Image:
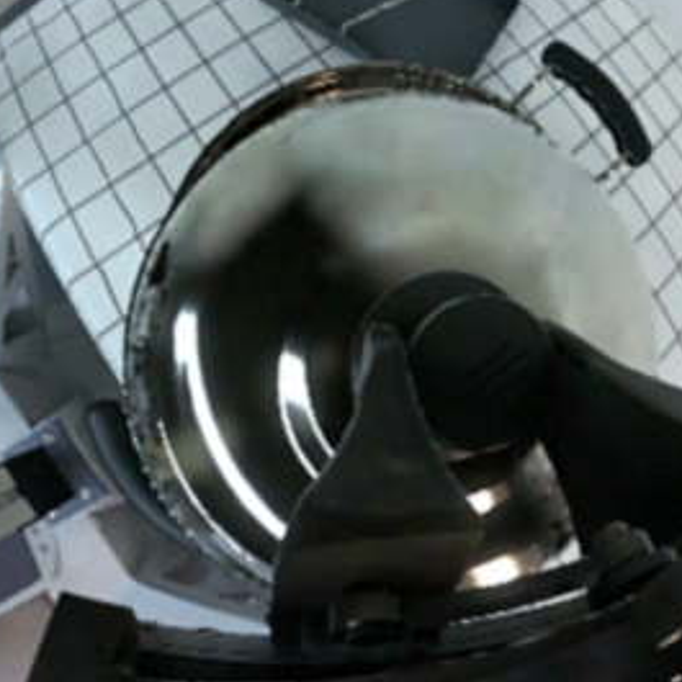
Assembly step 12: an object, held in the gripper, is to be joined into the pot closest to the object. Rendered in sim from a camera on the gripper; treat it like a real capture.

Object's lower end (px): (411, 361)
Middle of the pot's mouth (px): (398, 284)
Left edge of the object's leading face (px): (122, 356)
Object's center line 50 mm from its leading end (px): (453, 370)
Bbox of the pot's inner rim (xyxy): [159, 68, 604, 515]
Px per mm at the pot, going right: 2.2
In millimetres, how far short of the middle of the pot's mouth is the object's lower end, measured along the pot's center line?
Hard to tell from nearly end-on: probably 29 to 52 mm. A side view would settle it.
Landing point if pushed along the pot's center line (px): (394, 353)
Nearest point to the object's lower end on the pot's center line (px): (416, 277)
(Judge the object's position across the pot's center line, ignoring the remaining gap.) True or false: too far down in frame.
True
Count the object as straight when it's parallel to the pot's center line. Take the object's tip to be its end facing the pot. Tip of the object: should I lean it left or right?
Right.
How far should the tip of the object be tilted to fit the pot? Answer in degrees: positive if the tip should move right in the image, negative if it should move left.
+2°
